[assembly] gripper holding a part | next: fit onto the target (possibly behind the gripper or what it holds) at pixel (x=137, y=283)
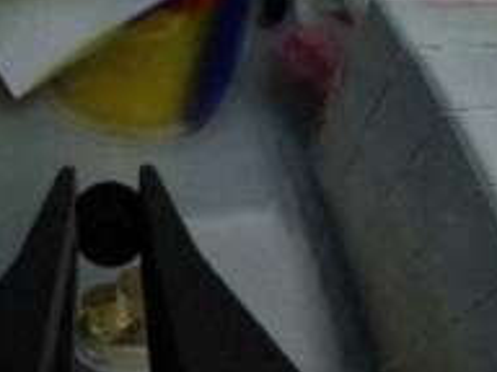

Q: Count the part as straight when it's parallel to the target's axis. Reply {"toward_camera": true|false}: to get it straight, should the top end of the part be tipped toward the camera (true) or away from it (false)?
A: {"toward_camera": true}
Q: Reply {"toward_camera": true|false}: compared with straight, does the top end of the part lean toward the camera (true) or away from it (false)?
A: {"toward_camera": false}
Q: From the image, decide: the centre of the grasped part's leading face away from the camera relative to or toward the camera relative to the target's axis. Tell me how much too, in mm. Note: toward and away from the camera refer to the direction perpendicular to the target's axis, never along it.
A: toward, 2.2 mm
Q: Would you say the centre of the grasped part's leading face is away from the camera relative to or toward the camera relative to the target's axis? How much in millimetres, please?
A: toward, 2.2 mm
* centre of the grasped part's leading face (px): (110, 243)
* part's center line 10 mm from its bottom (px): (109, 215)
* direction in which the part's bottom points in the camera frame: [0.01, 0.75, 0.66]
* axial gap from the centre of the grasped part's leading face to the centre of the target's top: 30.3 mm
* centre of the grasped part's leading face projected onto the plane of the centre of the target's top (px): (113, 290)
